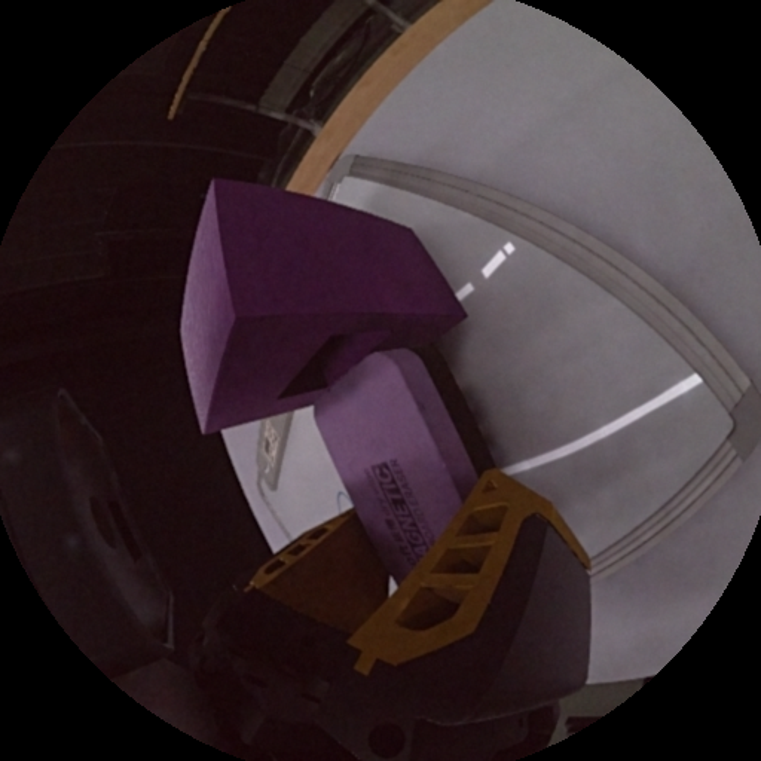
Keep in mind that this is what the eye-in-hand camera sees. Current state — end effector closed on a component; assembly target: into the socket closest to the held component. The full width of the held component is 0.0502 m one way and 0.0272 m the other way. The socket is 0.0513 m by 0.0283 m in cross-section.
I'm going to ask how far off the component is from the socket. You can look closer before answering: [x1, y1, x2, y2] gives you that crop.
[140, 180, 480, 520]
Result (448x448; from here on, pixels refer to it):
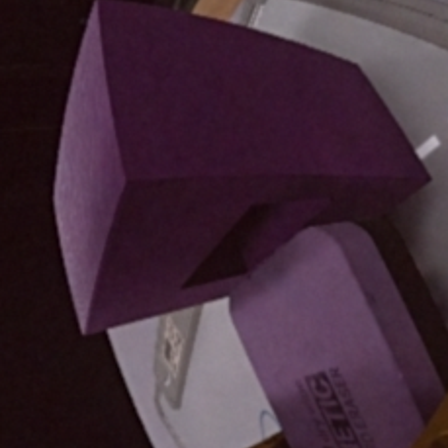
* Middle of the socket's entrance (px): [249, 247]
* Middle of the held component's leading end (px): [296, 251]
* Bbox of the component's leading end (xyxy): [232, 212, 369, 283]
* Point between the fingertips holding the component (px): [382, 412]
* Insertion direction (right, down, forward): [-0.42, -0.89, 0.19]
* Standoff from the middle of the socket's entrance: 7.4 mm
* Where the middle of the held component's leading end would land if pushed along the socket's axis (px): [286, 228]
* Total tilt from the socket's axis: 1°
